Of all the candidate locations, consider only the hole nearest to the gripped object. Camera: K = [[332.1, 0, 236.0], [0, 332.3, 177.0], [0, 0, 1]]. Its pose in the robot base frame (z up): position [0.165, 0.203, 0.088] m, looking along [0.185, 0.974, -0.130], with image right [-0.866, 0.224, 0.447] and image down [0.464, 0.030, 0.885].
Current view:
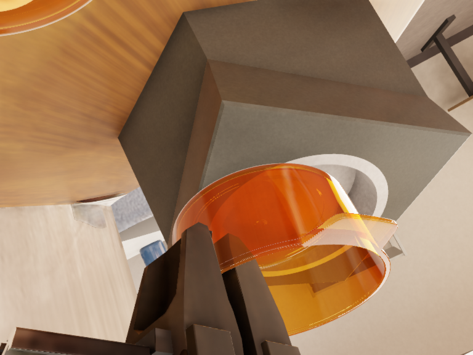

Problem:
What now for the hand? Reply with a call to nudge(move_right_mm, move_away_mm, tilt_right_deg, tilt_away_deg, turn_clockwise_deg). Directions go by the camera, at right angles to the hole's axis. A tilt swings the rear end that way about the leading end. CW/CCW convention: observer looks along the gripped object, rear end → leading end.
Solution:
nudge(17.3, 19.6, 2, -2, 0)
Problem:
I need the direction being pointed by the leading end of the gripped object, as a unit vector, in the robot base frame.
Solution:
[-0.04, 0.59, -0.80]
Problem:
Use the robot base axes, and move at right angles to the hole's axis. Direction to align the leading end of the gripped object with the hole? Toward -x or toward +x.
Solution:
-x
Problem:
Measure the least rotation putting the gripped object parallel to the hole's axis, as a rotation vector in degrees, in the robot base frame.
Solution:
[2, -2, -1]
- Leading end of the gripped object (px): (260, 222)
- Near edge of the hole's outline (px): (282, 173)
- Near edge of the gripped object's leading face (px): (234, 169)
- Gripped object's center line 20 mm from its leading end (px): (271, 261)
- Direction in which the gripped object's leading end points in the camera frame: [-0.19, -0.71, 0.68]
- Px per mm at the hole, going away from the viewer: 1.1
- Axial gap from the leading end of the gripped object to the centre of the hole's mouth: 3.7 mm
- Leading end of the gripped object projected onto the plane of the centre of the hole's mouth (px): (257, 216)
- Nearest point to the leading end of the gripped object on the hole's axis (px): (302, 231)
